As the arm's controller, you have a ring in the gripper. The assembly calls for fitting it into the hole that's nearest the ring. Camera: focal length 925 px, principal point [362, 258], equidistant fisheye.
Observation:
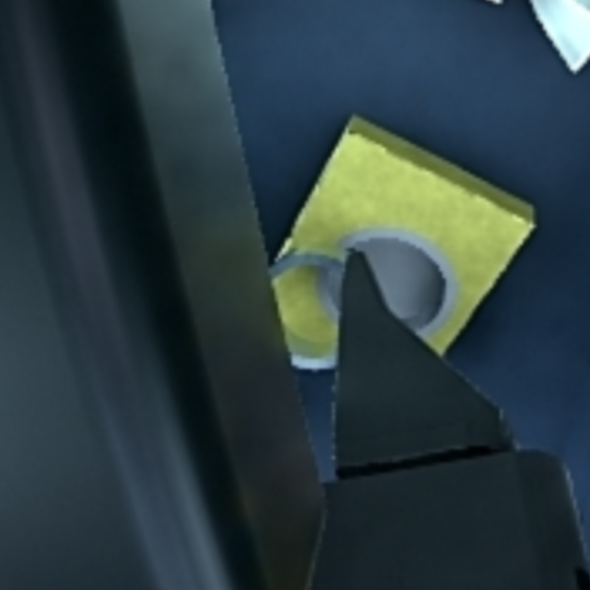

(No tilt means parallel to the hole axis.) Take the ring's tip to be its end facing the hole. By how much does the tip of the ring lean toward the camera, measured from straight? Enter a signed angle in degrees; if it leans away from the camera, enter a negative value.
-20°
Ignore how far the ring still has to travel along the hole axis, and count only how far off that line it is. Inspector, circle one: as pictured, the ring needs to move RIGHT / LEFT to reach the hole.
Right
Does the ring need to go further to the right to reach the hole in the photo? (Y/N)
Y
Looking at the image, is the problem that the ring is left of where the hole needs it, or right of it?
It's left of it.
